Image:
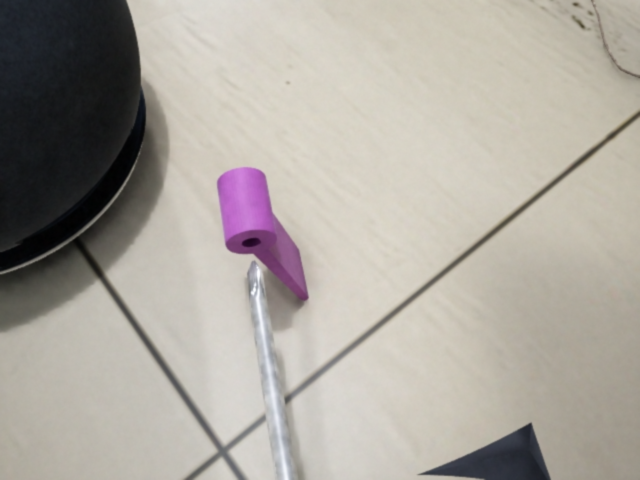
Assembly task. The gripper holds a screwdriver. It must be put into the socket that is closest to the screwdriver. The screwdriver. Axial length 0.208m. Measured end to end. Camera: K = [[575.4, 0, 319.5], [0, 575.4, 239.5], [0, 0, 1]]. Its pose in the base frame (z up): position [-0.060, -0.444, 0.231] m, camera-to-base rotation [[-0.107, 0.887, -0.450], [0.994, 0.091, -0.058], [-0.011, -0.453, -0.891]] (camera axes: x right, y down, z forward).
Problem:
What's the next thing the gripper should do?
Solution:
Tilt the screwdriver's back end 12 degrees further from the camera, pivoting on its leading end. Then guide it straight in.
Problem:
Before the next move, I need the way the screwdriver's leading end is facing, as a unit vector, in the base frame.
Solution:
[-0.93, -0.30, -0.21]
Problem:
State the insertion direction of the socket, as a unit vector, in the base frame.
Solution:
[-0.95, -0.30, 0.00]
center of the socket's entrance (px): [251, 242]
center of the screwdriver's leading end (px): [253, 261]
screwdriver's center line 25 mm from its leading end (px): [263, 327]
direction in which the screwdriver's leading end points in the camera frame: [-0.19, -0.76, 0.62]
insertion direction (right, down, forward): [-0.20, -0.87, 0.45]
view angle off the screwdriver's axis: 52 degrees
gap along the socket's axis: 7 mm
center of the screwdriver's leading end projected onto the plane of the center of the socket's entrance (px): [250, 242]
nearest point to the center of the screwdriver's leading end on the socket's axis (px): [254, 261]
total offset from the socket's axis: 0 mm
